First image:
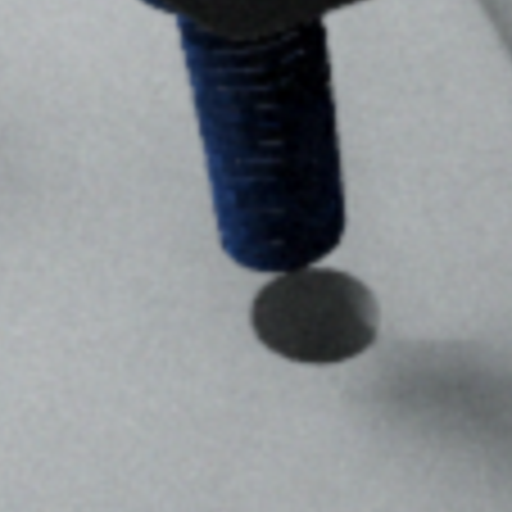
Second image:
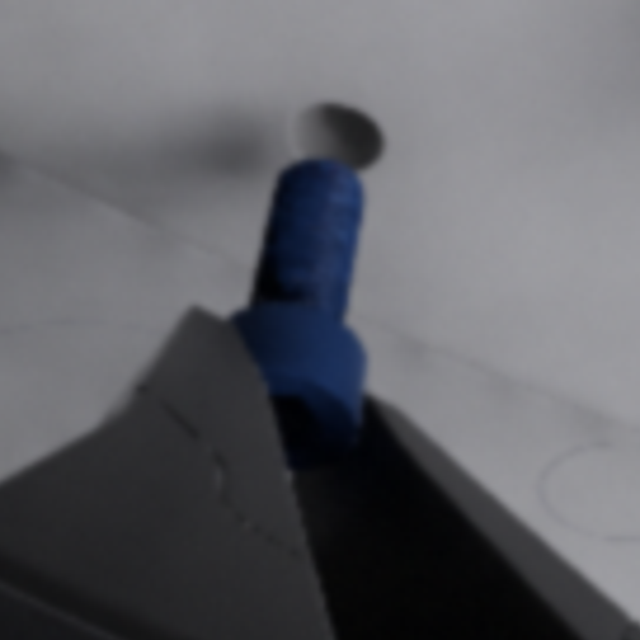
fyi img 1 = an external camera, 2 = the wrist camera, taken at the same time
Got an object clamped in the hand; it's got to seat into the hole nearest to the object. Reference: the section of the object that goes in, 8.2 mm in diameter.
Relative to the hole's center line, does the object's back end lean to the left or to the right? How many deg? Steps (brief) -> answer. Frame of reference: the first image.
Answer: Leading end at [282, 230]
10 mm back along its center line: [265, 107]
If it were straight, that would be at [278, 107]
The difference has a component of 12.6 px to the left
At about 16.96 px/mm, that's 12.6 / 16.96 = 0.7 mm
Its back end leans asin(0.7 / 10) = 4° that way, so its leading end points to the right
So: 4° left
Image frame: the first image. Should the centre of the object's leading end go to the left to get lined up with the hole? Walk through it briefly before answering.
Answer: Leading end at [282, 230], hole at [316, 313]
Gap along the axis ≈ 9.3 mm
Pushed straight in, it lands at [286, 326]
Its miss has a component of 30.7 px to the left
Scale that way ≈ 14.35 px/mm
Offset = 30.7 / 14.35 = 2.1 mm
So: No
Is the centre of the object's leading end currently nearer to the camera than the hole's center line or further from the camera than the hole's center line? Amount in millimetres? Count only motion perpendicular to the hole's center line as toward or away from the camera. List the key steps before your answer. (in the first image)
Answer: The first image: leading end at [282, 230], hole at [316, 313]
The second image: leading end at [320, 190], hole at [335, 139]
Let g be the gap along the axis, d the offset away from the first image's camera, and s the offset to the right in the first image
s ≈ -2.1 mm
In the first image it looks 5.3 mm out along the axis: 0.68 g + 0.74 d + 0.01 s = 5.3
In the second image it looks -0.2 mm across the axis (right is positive): 0.9 d - 0.44 s = -0.2
Solving: g = 9.2 mm, d = -1.2 mm
So: 1.2 mm nearer
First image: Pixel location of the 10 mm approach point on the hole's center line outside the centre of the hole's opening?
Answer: [315, 208]
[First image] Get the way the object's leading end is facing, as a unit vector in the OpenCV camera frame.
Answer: [0.19, 0.76, 0.62]
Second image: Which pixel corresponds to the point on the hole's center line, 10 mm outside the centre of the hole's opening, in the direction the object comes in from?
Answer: [317, 214]
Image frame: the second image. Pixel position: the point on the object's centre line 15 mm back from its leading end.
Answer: [298, 308]
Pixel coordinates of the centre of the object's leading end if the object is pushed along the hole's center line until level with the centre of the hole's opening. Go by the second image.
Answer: [337, 121]
